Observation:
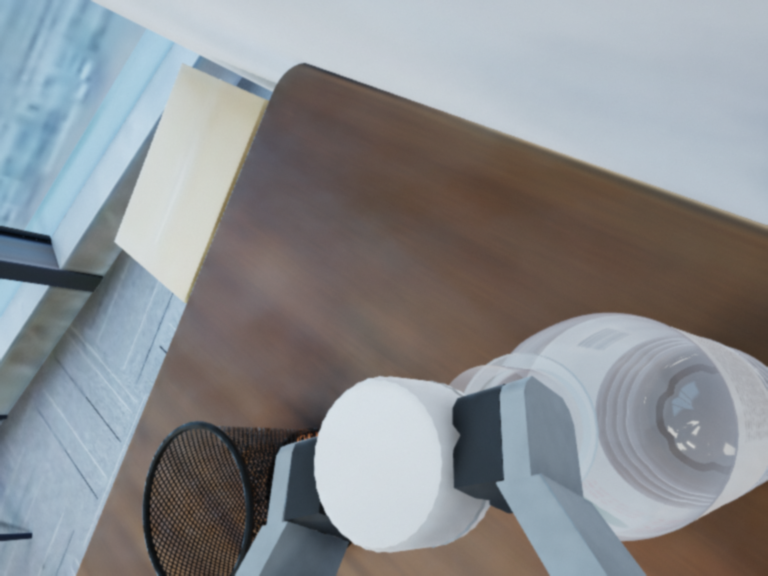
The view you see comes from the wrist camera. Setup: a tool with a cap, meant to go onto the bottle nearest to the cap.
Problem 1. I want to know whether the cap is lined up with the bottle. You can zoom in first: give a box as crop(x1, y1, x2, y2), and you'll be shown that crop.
crop(280, 156, 700, 576)
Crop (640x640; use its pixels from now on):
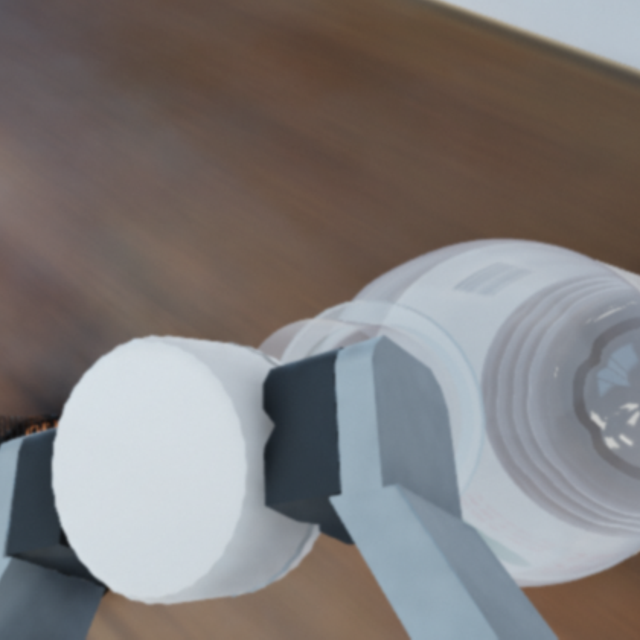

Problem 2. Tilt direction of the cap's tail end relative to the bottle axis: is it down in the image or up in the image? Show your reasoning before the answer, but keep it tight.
Leading end at [228, 465]
10 mm back along its center line: [182, 465]
If it were straight, that would be at [182, 470]
The difference has a component of 4.9 px up in the image
At about 8.43 px/mm, that's 4.9 / 8.43 = 0.6 mm
Its tail end leans asin(0.6 / 10) = 3° that way, so its leading end points down in the image
So: up

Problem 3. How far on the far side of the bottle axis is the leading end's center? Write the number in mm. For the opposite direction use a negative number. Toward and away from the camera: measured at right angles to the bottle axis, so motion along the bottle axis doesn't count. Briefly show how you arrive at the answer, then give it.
Leading end at [228, 465], bottle at [366, 414]
Gap along the axis ≈ 22.8 mm
Pushed straight on, it lands at [314, 455]
Its miss has a component of 56.8 px away from the camera
Scale that way ≈ 6.13 px/mm
Offset = 56.8 / 6.13 = 9.3 mm
So: 9.3

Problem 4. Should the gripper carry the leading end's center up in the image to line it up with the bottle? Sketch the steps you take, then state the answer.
Leading end at [228, 465], bottle at [366, 414]
Gap along the axis ≈ 22.8 mm
Pushed straight on, it lands at [314, 455]
Its miss has a component of 36.8 px down in the image
Scale that way ≈ 7.06 px/mm
Offset = 36.8 / 7.06 = 5.2 mm
So: yes

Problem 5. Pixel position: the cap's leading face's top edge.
[220, 346]

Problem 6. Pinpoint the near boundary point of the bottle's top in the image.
[478, 404]

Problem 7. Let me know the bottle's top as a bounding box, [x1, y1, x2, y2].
[268, 300, 479, 533]

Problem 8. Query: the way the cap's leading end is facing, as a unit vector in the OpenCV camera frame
[0.61, 0.20, 0.77]

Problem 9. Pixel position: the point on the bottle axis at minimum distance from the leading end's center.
[284, 418]

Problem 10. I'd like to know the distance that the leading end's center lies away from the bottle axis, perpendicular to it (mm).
10.6
